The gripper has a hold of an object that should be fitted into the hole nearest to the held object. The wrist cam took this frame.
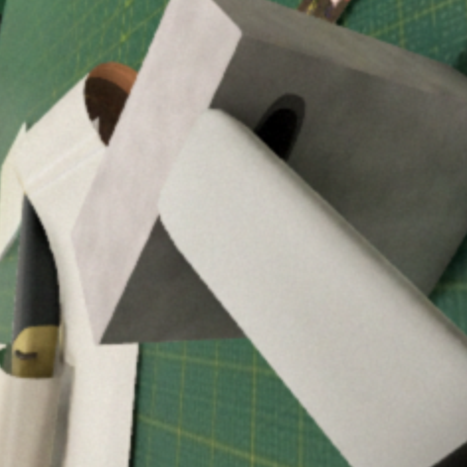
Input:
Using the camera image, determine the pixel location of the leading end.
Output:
(180, 155)
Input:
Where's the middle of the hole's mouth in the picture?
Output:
(257, 173)
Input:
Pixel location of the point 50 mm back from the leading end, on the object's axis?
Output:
(421, 419)
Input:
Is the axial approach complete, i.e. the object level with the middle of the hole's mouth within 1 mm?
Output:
yes
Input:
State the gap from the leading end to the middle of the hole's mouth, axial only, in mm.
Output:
0.8 mm
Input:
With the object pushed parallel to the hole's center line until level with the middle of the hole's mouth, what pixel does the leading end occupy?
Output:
(178, 152)
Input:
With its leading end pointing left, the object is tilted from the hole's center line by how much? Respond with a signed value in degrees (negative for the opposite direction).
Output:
11
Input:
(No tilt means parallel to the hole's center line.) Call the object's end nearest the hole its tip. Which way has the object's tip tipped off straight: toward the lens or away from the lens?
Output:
Toward the lens, by 20°.
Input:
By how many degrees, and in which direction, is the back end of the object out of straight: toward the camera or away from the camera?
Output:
20°, away from the camera
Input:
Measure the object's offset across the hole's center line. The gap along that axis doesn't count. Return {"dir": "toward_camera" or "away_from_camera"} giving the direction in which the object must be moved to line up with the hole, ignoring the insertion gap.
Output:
{"dir": "away_from_camera"}
